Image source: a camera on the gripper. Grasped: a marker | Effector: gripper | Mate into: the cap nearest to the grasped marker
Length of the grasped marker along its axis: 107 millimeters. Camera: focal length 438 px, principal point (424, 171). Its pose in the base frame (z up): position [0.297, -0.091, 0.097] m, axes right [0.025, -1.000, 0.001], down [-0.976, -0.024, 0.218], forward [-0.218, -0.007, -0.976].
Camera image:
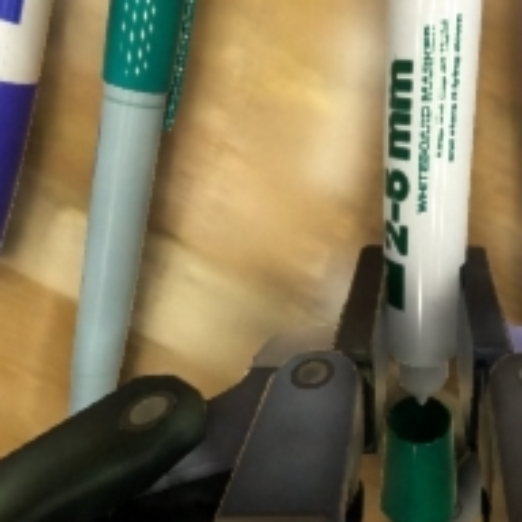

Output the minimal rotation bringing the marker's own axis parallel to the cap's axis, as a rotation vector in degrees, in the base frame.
[0, 0, 0]

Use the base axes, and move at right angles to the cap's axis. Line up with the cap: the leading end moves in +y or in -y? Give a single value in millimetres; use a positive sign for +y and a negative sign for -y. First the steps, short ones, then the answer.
Move right ≈ -0.5 mm, along [0.00, -1.00, 0.01]
Move away from the camera ≈ -1.8 mm, along [0.00, -0.01, -1.00]
y: -0.5 × -1.0 + -1.8 × -0.01 = 0.5 mm
Final answer: +0.5

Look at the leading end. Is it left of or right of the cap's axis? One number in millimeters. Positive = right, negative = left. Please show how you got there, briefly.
Leading end at (421, 403), cap at (419, 418)
Gap along the axis ≈ 2.6 mm
Pushed straight in, it lands at (421, 412)
Its miss has a component of 1.9 px right
Scale that way ≈ 4.27 px/mm
Offset = 1.9 / 4.27 = 0.4 mm
Final answer: +0.4

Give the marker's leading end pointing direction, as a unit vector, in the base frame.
[-1.00, 0.01, -0.01]

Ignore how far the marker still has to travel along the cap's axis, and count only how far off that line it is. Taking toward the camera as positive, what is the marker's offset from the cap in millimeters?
-1.8 mm

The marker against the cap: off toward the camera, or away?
away

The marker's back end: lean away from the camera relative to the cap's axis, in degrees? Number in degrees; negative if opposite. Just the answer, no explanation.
0

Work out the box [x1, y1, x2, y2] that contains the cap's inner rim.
[389, 396, 449, 443]

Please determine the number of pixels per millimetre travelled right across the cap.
4.3

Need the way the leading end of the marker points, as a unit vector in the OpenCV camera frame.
[-0.03, 0.97, 0.23]

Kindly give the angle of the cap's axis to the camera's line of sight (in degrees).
48°
